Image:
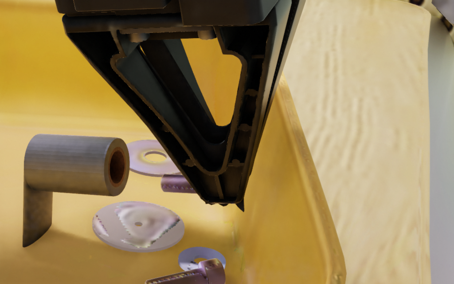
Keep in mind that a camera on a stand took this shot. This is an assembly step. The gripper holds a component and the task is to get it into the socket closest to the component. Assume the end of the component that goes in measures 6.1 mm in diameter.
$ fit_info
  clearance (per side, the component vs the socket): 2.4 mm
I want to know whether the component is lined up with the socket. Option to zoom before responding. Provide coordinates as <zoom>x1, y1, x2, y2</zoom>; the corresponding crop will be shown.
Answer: <zoom>90, 120, 210, 240</zoom>
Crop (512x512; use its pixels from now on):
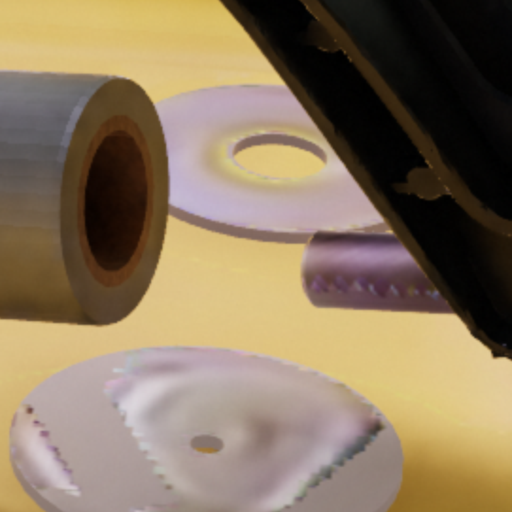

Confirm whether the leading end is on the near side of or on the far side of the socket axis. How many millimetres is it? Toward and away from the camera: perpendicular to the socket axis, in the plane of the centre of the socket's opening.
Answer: 10.6 mm to the far side

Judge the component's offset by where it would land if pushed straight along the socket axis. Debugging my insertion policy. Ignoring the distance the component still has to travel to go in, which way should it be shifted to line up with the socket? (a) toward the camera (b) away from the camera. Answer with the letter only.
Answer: a

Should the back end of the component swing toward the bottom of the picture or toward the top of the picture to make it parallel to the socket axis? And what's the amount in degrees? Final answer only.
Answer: 1° down
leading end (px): [312, 268]
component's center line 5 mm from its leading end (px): [371, 271]
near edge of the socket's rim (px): [84, 198]
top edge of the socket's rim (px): [121, 129]
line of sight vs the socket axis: 64°
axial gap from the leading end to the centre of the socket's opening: 12.3 mm
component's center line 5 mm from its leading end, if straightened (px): [371, 272]
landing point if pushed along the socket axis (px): [170, 258]
